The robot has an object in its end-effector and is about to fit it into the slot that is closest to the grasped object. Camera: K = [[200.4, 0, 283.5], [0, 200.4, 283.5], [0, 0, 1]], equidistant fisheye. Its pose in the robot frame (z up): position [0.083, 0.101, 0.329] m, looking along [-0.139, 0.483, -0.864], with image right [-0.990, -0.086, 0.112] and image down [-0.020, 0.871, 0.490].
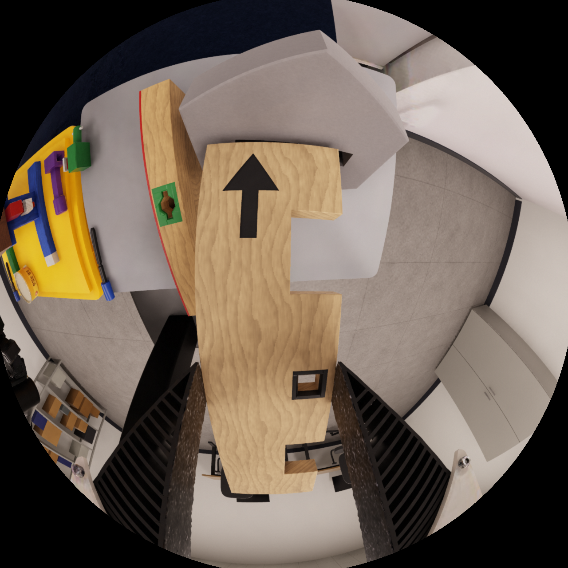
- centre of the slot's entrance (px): x=292, y=150
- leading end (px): x=272, y=148
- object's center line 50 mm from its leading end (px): x=269, y=232
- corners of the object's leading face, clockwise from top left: x=207, y=144, x=338, y=148, x=331, y=160, x=212, y=156
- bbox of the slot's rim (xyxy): [230, 139, 353, 166]
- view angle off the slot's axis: 51 degrees
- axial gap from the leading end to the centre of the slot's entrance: 5.7 mm
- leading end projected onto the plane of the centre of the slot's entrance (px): x=273, y=141
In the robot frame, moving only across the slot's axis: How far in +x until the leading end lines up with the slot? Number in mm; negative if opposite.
-12.6
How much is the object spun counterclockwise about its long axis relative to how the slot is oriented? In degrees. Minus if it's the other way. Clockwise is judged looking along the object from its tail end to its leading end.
3
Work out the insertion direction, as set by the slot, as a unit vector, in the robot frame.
[0.00, -0.86, -0.51]
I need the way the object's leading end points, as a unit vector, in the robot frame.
[0.01, -0.90, -0.43]
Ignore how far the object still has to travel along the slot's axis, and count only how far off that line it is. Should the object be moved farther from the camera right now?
Yes
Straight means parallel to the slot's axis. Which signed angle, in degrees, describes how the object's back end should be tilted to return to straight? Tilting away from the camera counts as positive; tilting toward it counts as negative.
-5°
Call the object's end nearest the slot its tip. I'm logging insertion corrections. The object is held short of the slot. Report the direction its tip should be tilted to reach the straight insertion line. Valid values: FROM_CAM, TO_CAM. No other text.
FROM_CAM
